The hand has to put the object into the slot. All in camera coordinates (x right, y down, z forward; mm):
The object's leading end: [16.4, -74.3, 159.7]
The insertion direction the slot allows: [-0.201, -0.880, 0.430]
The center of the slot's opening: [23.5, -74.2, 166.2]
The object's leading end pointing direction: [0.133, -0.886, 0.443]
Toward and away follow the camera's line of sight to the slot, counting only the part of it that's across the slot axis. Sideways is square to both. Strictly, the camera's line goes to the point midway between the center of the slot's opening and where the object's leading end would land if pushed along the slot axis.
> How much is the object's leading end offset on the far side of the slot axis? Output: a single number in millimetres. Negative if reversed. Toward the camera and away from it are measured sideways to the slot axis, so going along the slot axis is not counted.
-8
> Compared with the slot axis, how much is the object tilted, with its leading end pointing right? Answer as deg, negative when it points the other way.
18
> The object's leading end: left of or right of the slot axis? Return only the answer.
Left
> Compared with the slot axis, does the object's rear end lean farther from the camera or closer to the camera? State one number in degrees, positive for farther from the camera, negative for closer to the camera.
-8
